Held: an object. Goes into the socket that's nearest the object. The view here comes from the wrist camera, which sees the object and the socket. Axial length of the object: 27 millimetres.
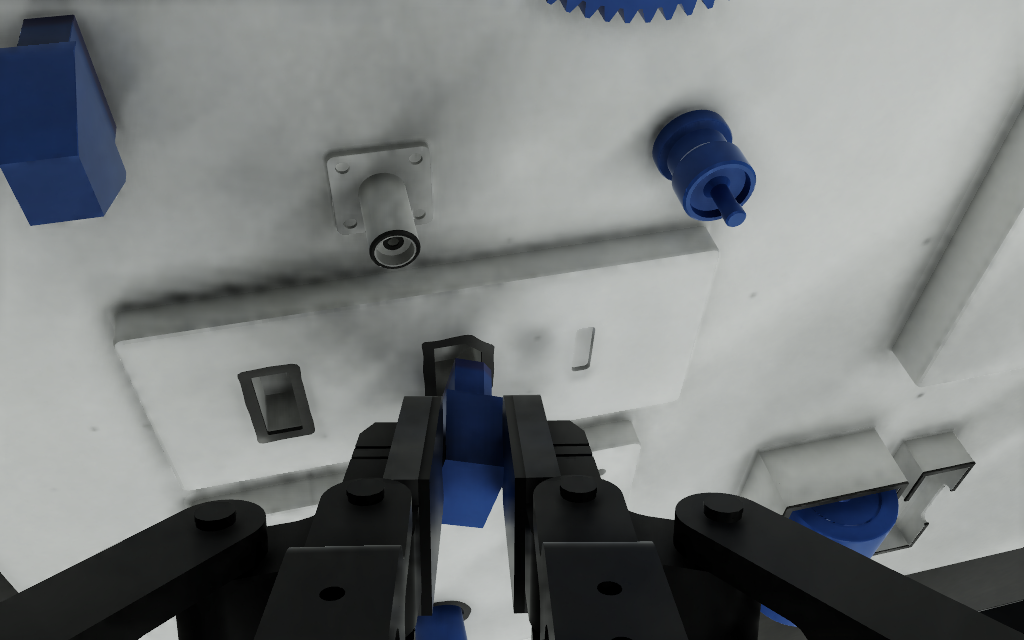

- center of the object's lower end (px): (465, 386)
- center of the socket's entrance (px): (458, 373)
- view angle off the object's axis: 50°
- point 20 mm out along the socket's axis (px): (478, 451)
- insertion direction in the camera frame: [-0.24, -0.72, 0.65]
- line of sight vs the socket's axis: 52°
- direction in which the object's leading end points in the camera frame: [-0.04, -0.71, 0.70]
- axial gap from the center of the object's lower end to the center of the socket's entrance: 3 mm
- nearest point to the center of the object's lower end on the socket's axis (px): (462, 385)
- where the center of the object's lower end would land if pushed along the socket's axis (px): (461, 374)
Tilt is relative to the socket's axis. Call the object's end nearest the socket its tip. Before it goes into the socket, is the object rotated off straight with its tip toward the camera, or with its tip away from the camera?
It's rotated with its tip away from the camera.
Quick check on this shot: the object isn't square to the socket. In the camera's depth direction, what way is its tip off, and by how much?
Away from the camera, 4°
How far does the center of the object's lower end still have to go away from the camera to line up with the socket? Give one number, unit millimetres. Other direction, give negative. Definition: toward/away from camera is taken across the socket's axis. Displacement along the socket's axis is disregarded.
-1
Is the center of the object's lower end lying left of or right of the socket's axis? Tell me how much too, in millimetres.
right, 1 mm
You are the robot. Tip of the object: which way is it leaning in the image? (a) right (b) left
a
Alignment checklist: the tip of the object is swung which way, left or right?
right
